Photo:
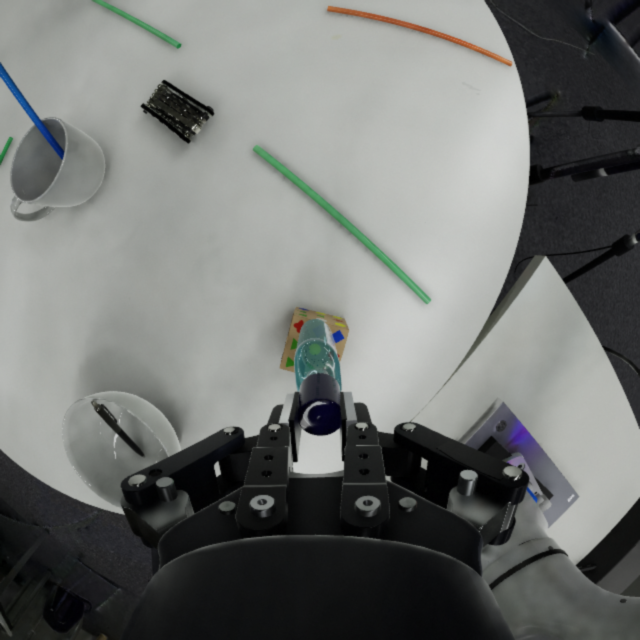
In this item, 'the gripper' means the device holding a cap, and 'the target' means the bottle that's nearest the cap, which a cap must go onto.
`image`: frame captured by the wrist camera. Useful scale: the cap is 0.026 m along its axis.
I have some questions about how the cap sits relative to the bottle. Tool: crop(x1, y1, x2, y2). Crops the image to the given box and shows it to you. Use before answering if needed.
crop(260, 330, 380, 450)
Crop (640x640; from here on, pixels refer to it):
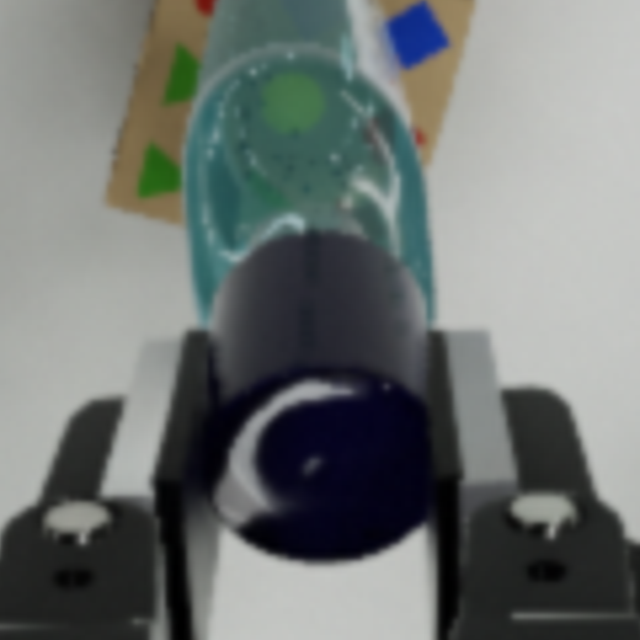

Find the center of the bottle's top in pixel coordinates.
(305, 259)

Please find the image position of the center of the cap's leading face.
(318, 321)

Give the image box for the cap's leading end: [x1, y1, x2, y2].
[210, 228, 425, 409]

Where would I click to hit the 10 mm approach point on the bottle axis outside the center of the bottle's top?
(306, 289)

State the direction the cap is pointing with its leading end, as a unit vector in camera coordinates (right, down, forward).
[-0.02, -0.34, 0.94]

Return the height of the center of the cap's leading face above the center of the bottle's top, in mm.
32

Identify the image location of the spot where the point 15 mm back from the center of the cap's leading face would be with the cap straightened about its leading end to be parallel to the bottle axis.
(321, 381)

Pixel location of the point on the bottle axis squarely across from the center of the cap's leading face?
(309, 364)

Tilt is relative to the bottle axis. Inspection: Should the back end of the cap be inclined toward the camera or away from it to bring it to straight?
The back end should be inclined 9° toward the camera.

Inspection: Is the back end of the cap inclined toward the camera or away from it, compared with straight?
The back end is inclined 9° away from the camera.

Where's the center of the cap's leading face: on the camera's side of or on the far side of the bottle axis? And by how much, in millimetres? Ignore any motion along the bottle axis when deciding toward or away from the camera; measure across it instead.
5 mm to the camera's side

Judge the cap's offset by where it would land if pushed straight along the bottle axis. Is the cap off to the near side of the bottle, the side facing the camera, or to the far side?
near
